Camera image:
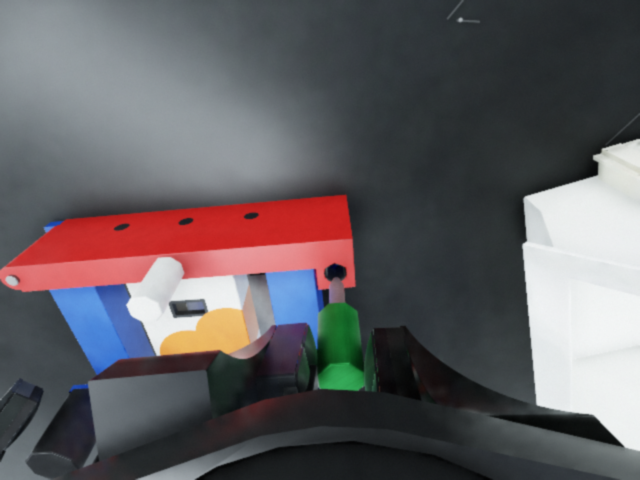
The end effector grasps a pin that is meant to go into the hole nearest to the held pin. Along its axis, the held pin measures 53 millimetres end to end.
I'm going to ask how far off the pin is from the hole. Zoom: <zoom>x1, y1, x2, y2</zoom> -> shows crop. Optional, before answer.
<zoom>280, 250, 380, 350</zoom>
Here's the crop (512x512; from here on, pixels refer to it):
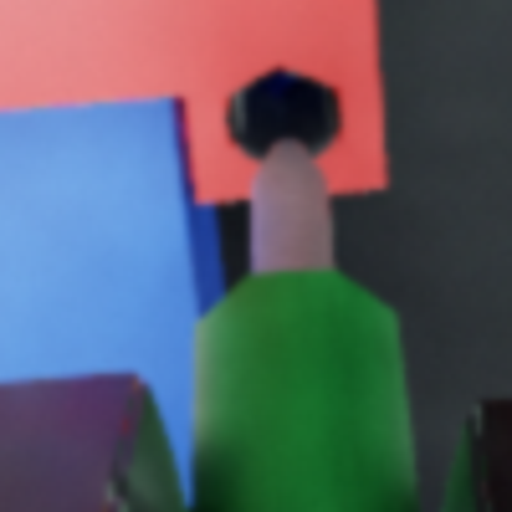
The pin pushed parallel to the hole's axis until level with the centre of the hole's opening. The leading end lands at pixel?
[286, 137]
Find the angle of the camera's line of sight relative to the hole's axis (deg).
36
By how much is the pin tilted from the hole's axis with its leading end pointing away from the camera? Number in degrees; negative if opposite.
3
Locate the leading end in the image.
[287, 152]
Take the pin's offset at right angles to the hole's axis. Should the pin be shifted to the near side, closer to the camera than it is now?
Yes
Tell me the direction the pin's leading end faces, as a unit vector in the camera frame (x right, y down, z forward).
[0.01, -0.47, 0.88]
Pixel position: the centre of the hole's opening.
[283, 121]
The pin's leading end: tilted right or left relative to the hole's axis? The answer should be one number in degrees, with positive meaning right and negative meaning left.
0
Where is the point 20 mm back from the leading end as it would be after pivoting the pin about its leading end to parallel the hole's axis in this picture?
[297, 318]
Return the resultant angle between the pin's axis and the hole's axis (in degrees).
3
